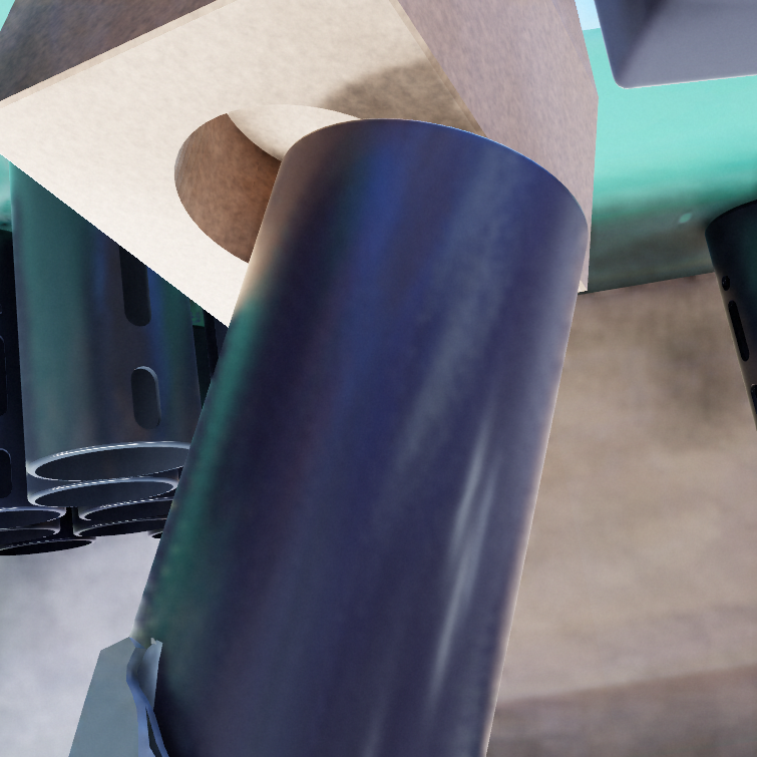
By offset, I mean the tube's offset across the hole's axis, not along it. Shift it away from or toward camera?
Away

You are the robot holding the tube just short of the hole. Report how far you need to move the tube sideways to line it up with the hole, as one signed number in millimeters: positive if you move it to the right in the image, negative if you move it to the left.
-19.7 mm

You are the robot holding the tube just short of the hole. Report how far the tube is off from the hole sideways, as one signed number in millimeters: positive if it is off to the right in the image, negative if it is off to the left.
+19.7 mm

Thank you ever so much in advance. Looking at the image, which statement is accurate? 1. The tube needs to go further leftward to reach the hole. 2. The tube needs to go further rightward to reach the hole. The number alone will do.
1

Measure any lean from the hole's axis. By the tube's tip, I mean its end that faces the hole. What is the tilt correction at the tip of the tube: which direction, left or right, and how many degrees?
Left, 4°

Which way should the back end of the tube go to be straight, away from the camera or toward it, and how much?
Toward the camera, 9 degrees.

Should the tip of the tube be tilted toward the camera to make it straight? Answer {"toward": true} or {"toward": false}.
{"toward": false}

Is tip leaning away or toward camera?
toward
